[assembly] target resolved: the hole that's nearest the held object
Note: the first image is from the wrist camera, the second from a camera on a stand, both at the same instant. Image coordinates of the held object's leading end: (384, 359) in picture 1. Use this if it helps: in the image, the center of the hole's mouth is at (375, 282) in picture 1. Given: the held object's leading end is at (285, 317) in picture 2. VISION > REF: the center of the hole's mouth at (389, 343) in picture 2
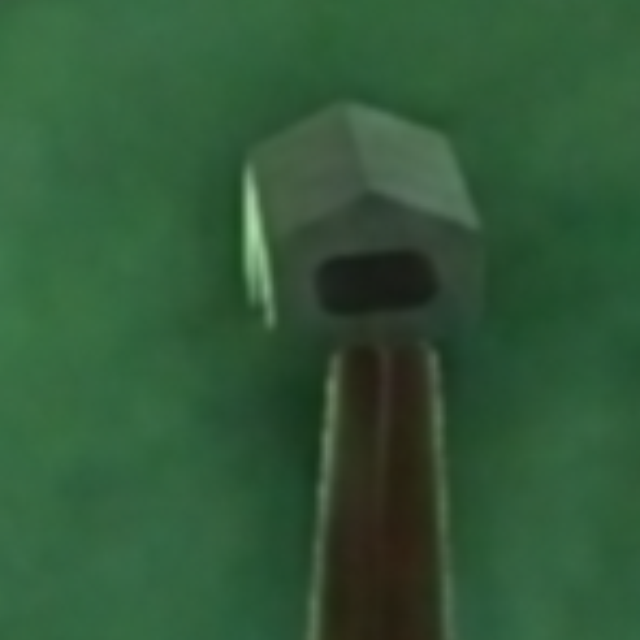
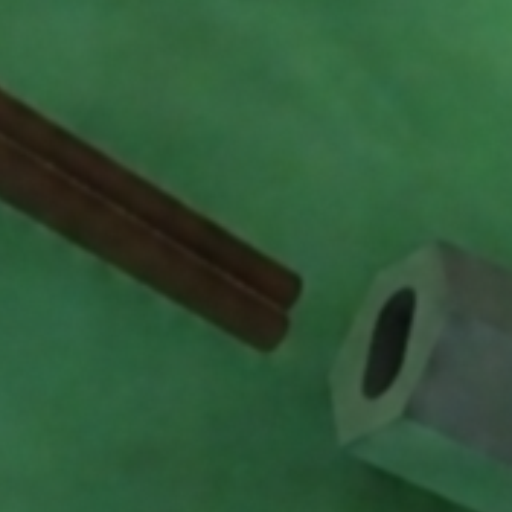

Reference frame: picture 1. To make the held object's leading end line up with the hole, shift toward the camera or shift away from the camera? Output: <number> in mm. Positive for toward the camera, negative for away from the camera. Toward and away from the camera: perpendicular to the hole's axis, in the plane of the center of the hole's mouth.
3.7
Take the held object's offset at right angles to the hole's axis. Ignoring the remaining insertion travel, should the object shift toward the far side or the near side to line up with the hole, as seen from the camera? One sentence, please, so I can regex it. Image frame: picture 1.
It should shift toward the near side.
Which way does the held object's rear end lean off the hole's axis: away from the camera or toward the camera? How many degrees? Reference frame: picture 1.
toward, 2°
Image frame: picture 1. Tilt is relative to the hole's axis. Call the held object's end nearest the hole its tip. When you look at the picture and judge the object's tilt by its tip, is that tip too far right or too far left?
The tip is too far right.
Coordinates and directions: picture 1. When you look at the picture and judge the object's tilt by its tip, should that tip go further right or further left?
The tip should go further left.
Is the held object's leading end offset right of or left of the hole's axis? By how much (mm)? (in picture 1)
left, 0.8 mm
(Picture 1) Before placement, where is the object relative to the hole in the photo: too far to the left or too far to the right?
It's too far to the left.
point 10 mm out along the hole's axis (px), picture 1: (388, 334)
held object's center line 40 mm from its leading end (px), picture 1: (379, 637)
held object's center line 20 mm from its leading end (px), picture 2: (85, 195)
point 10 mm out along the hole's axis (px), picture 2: (286, 295)
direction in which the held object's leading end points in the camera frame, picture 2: [0.80, 0.47, 0.37]
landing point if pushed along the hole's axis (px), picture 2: (364, 354)
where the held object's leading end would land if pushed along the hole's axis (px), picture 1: (374, 318)
